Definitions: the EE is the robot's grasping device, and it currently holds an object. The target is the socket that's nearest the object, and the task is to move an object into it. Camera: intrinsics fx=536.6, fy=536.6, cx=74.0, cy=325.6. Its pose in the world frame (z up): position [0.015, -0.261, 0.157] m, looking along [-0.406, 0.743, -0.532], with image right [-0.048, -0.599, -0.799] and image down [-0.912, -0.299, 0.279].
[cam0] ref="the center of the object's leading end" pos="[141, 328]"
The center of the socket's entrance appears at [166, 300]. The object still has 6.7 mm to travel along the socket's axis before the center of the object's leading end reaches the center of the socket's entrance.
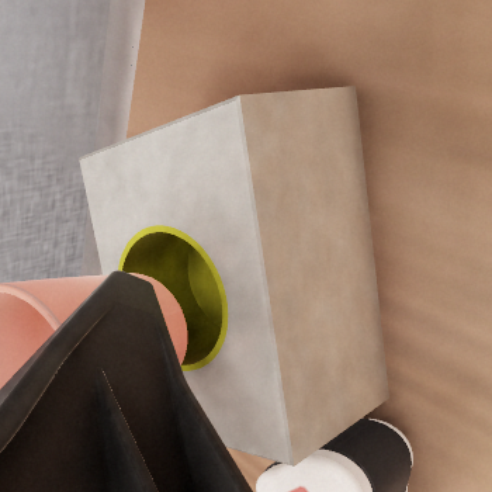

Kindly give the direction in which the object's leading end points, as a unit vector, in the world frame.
[-0.11, 0.20, -0.97]
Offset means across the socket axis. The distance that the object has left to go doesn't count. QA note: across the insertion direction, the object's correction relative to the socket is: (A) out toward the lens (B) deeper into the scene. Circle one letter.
A
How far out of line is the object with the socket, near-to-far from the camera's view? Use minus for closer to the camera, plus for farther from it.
+6.9 mm
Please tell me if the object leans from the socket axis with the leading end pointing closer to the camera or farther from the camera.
farther
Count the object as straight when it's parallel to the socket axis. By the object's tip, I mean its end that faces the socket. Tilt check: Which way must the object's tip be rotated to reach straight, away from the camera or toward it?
The tip must be rotated 14° toward the camera.
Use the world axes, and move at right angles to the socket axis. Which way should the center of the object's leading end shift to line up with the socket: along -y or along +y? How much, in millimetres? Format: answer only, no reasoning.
3.4 mm -y
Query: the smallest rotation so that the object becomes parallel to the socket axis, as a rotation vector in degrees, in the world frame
[-12, -7, 0]
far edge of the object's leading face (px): [103, 342]
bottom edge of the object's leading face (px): [161, 380]
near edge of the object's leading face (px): [186, 312]
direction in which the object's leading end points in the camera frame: [0.66, -0.23, 0.72]
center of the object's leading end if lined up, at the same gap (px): [150, 306]
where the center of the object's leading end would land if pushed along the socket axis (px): [157, 321]
